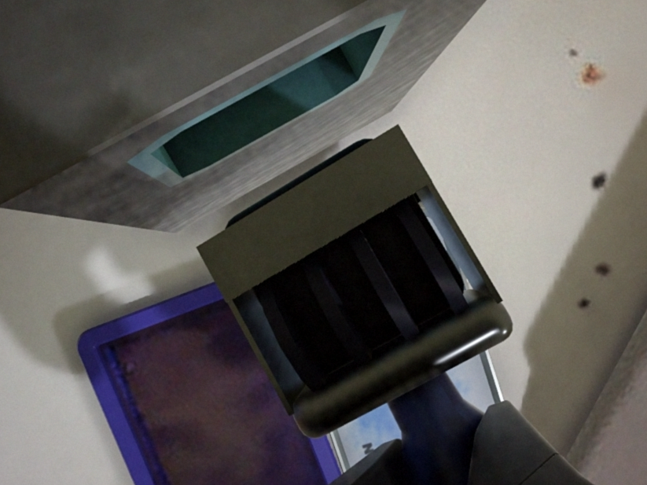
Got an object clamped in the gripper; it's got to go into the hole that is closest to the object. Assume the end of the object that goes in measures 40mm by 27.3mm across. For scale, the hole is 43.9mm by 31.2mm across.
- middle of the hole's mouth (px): (271, 110)
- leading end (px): (299, 182)
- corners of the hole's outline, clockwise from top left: (145, 150), (389, 17), (356, 84), (184, 179)
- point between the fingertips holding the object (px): (461, 434)
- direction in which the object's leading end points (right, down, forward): [-0.49, -0.87, 0.08]
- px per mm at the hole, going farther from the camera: 1.3
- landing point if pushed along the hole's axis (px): (261, 117)
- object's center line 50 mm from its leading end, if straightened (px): (425, 401)
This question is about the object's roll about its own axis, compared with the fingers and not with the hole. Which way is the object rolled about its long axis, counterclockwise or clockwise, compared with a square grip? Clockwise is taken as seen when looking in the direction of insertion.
clockwise
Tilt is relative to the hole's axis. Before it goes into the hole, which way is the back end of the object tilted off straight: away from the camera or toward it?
The back end is tilted 9° toward the camera.
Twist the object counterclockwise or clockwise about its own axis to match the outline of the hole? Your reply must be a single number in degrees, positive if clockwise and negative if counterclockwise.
12
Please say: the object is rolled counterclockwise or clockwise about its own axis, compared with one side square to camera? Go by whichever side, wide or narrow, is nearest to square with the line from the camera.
counterclockwise
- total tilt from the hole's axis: 9°
